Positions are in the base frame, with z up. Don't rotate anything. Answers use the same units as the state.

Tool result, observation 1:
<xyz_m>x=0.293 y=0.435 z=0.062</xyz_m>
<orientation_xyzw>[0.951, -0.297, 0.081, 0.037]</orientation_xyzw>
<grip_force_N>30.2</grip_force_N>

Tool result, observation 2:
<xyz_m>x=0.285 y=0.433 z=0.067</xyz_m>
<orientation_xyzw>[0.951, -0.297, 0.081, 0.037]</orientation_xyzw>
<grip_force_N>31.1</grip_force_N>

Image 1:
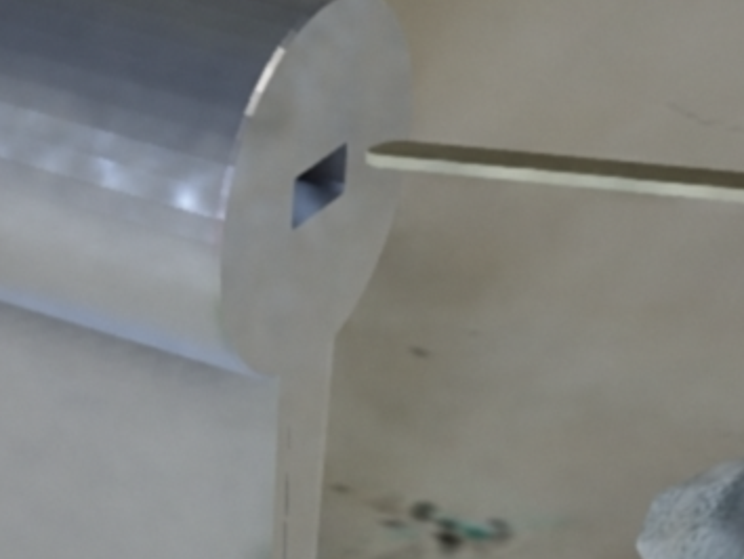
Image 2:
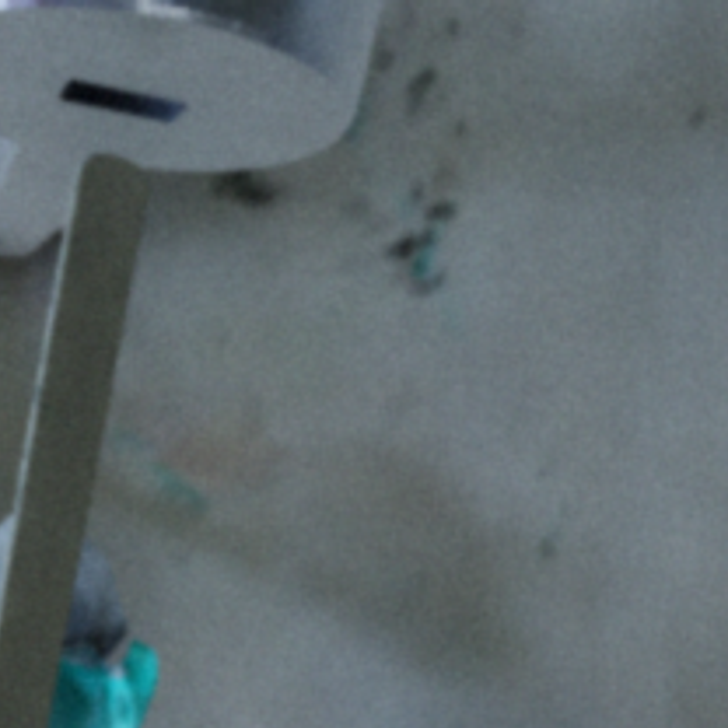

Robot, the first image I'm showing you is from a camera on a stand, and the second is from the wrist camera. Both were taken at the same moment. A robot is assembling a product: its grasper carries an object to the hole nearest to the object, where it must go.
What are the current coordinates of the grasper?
x=0.285 y=0.433 z=0.067
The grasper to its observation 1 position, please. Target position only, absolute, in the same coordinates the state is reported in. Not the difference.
x=0.293 y=0.435 z=0.062
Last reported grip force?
31.1 N
